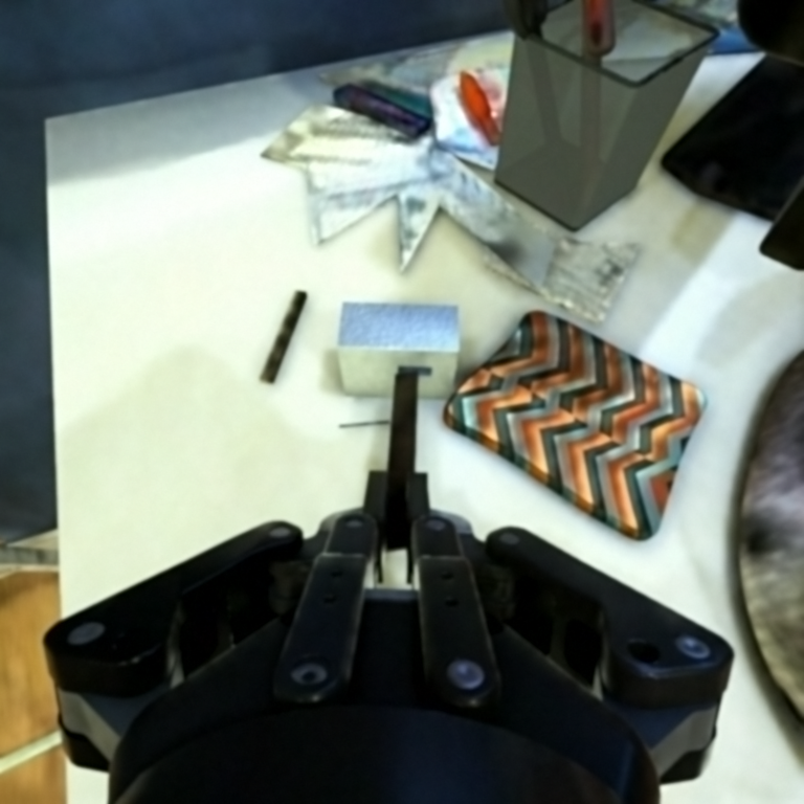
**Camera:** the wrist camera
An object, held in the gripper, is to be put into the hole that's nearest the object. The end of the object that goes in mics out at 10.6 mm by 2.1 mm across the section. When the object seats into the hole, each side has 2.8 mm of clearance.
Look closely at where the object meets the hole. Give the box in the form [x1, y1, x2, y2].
[350, 330, 460, 440]
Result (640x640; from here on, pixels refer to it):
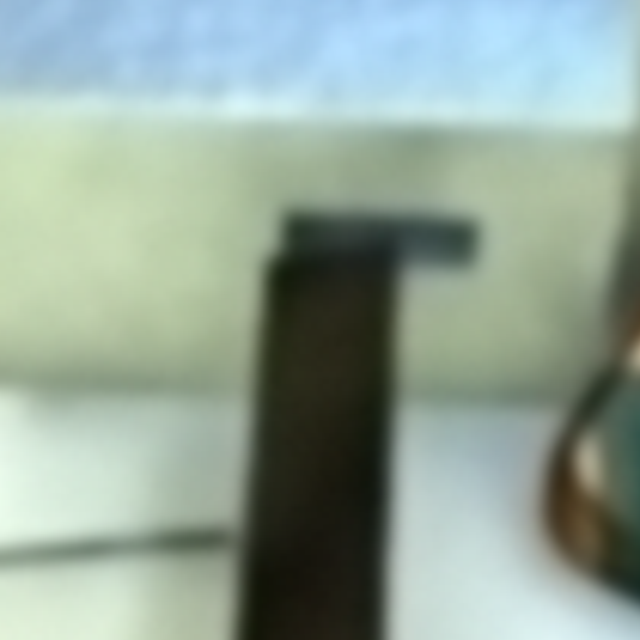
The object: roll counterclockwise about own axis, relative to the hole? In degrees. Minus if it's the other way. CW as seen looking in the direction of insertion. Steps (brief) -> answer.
Across its leading end, its midline runs from (267, 262) to (398, 248)
Matched to the hole, that would run from (265, 253) to (399, 258)
So it's rolled about 11° counterclockwise
=> 11
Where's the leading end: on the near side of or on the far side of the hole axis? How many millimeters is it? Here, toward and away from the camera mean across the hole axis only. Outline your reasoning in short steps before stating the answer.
Leading end at (332, 255), hole at (379, 241)
Gap along the axis ≈ 4.9 mm
Pushed straight in, it lands at (334, 203)
Its miss has a component of 35.9 px to the near side
Scale that way ≈ 7.13 px/mm
Offset = 35.9 / 7.13 = 5.0 mm
=> 5.0 mm to the near side
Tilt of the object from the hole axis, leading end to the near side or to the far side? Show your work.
Leading end at (332, 255)
30 mm back along its center line: (319, 555)
If it were straight, that would be at (318, 598)
The difference has a component of 36.3 px to the near side
At about 6.46 px/mm, that's 36.3 / 6.46 = 5.6 mm
Its back end leans asin(5.6 / 30) = 11° that way, so its leading end points to the far side
=> far side
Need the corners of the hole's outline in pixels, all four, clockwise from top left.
(278, 210), (482, 217), (477, 271), (278, 264)
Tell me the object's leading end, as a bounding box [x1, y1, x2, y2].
[264, 239, 400, 271]
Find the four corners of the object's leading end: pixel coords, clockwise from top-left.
(264, 253), (396, 239), (400, 258), (269, 271)
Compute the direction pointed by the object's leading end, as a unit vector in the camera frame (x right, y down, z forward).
[0.04, -0.75, 0.66]
